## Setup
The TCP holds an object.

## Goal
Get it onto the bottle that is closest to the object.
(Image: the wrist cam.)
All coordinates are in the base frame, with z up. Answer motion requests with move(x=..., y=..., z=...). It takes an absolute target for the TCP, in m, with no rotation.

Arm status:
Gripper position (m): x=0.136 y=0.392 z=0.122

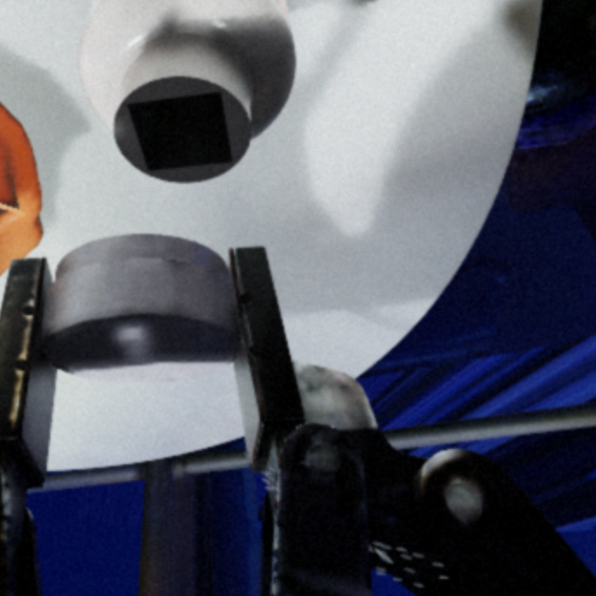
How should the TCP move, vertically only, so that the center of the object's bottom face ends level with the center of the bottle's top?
move(x=0.136, y=0.392, z=0.091)
